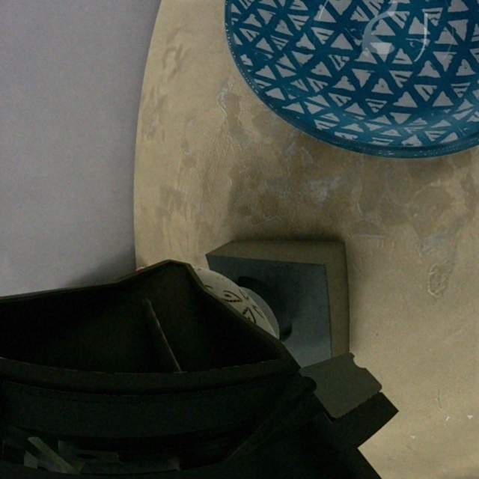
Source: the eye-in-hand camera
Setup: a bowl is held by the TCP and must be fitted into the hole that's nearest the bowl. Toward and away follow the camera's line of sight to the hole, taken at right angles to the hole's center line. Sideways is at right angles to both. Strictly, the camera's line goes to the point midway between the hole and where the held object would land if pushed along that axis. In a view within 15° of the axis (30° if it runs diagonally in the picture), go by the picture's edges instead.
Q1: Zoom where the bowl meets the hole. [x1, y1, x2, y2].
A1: [160, 250, 320, 410]
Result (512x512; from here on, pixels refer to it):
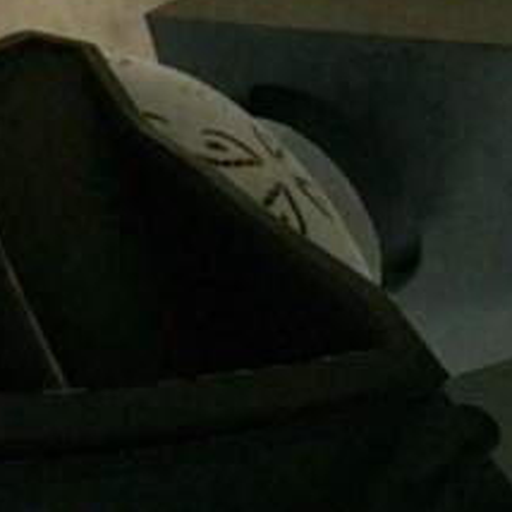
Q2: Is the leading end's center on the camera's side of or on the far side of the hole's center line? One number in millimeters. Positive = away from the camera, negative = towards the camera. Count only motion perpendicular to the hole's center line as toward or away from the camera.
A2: -6.8
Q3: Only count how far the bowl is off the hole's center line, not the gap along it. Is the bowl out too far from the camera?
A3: No
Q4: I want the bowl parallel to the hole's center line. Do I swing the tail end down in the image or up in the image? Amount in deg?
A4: 6° down
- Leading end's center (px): (296, 217)
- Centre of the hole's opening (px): (309, 199)
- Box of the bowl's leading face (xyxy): [222, 115, 383, 309]
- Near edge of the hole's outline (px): (373, 141)
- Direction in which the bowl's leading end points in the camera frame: [0.73, -0.30, 0.61]
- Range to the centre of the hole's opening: 17.5 cm
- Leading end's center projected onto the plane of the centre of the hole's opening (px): (325, 191)
